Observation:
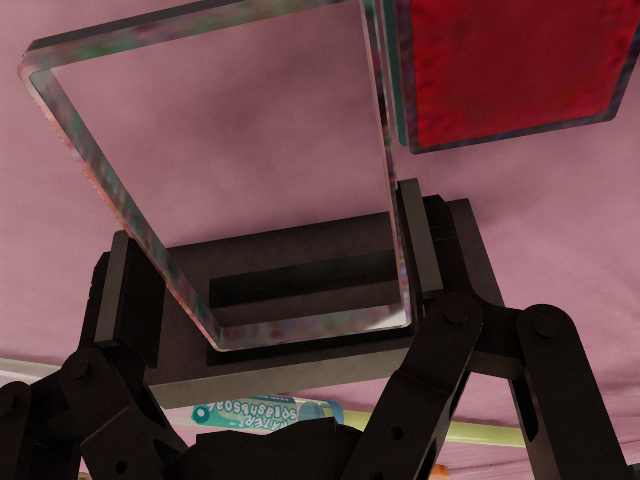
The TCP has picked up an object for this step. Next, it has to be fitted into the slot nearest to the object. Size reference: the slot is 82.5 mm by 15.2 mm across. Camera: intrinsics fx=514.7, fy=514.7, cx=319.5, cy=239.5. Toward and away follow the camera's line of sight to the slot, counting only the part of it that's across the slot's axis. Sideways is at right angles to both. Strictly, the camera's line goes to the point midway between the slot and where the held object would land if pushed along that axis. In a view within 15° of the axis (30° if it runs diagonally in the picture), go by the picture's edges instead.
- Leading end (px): (311, 329)
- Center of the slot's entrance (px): (307, 333)
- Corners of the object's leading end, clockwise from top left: (218, 331), (406, 305), (410, 327), (217, 353)
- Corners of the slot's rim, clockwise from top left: (207, 331), (408, 300), (415, 335), (205, 367)
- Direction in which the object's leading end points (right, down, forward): [0.16, 0.64, 0.75]
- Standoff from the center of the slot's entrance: 3 mm
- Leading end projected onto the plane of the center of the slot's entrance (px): (312, 332)
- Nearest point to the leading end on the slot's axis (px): (306, 330)
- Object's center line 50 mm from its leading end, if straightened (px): (285, 260)

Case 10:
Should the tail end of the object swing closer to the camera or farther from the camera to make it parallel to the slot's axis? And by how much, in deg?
Closer, 5 degrees

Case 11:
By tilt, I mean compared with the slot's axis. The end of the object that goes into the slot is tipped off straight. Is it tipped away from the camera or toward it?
toward

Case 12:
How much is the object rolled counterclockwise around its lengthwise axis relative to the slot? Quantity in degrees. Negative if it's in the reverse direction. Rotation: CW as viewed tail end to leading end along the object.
-1
